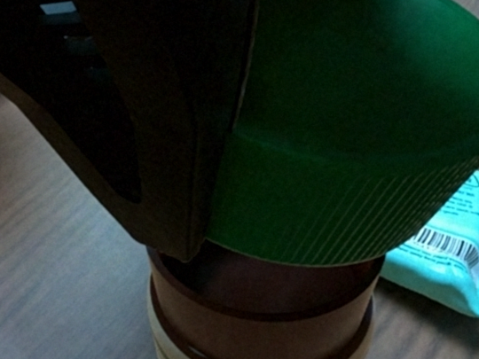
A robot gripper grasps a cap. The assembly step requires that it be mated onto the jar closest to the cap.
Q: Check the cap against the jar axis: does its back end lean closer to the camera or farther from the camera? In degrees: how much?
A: Closer, 8°

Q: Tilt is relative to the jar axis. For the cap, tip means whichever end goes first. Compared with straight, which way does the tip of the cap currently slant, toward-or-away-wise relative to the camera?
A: Away from the camera

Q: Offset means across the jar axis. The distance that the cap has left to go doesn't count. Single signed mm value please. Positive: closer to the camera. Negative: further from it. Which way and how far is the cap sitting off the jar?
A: -2.5

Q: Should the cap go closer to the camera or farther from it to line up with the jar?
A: Closer

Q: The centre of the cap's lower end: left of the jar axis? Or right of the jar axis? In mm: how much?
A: Right, 2.5 mm

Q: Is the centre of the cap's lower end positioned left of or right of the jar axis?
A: Right

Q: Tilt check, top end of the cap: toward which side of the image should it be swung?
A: Left

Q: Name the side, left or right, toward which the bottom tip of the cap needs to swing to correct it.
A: right

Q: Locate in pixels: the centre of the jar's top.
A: (257, 216)

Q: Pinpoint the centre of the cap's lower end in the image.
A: (273, 125)

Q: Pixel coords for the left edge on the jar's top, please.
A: (144, 207)

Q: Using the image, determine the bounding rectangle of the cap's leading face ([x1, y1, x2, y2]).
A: [116, 37, 438, 268]

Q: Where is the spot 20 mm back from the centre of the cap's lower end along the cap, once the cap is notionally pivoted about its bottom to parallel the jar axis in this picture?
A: (278, 35)

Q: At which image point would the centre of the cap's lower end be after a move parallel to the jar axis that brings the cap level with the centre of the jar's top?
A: (267, 209)

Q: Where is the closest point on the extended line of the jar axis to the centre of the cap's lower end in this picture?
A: (260, 131)
